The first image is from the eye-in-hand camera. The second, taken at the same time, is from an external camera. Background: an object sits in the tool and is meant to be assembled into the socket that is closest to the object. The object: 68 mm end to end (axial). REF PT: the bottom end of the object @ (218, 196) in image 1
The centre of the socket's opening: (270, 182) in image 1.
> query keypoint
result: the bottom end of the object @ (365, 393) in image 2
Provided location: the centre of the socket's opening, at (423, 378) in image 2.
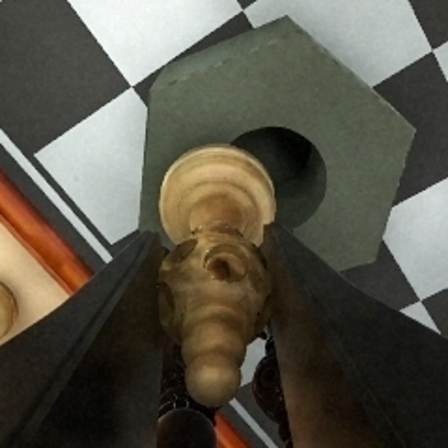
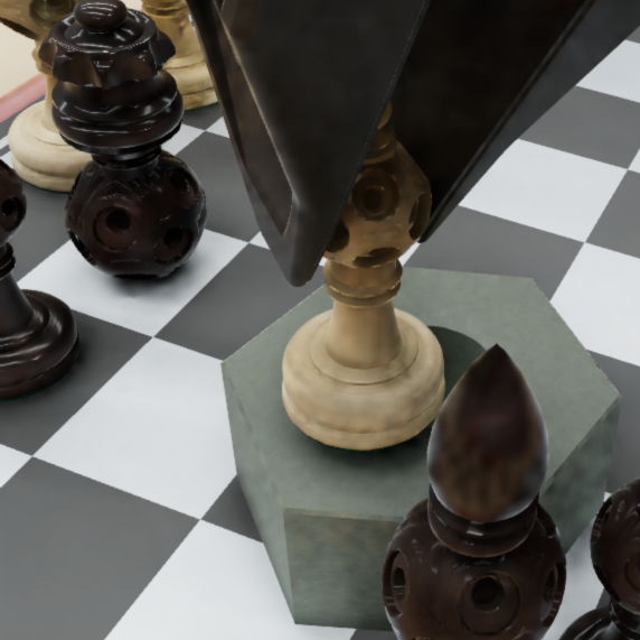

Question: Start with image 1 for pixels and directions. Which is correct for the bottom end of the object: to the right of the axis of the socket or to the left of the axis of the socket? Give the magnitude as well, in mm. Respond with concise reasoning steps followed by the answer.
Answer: Leading end at (218, 196), socket at (270, 182)
Gap along the axis ≈ 4.5 mm
Pushed straight in, it lands at (219, 188)
Its miss has a component of 51.2 px left
Scale that way ≈ 3.89 px/mm
Offset = 51.2 / 3.89 = 13.2 mm
Final answer: Left, 13.2 mm
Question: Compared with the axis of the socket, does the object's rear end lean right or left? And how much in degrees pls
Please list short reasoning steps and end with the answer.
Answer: Leading end at (218, 196)
50 mm back along its center line: (212, 321)
If it were straight, that would be at (210, 322)
The difference has a component of 2.8 px right
At about 6.1 px/mm, that's 2.8 / 6.1 = 0.5 mm
Its rear end leans asin(0.5 / 50) = 1° that way, so its leading end points left
Final answer: Right, 1°
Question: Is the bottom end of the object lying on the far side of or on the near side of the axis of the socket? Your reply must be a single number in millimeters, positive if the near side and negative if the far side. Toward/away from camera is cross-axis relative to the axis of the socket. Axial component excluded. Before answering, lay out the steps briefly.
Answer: Image 1: leading end at (218, 196), socket at (270, 182)
Image 2: leading end at (365, 393), socket at (423, 378)
Let g be the gap along the axis, d the offset away from image 1's camera, and s the offset to the right in image 1
s ≈ -13.2 mm
In image 1 it looks 1.3 mm out along the axis: 0.4 g + 0.91 d + 0.11 s = 1.3
In image 2 it looks -2.8 mm out along the axis: 0.7 g - 0.58 d + 0.4 s = -2.8
Solving: g = 4.4 mm, d = 1.1 mm
Final answer: -1.1
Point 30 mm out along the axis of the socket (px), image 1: (279, 240)
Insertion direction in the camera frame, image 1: [0.02, -0.43, 0.90]
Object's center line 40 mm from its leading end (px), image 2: (361, 212)
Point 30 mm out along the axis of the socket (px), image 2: (425, 254)
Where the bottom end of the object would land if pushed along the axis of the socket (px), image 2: (365, 411)
